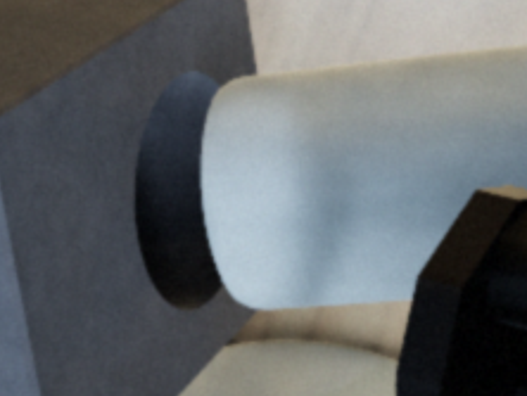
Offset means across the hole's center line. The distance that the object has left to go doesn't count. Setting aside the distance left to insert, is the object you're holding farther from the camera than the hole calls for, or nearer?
Nearer
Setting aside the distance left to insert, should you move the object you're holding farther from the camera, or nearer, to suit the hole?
Farther
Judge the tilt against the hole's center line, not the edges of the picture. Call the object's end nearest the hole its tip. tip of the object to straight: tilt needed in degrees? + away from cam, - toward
+6.9°
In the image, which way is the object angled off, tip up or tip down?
Tip down
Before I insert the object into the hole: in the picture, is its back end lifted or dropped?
Lifted
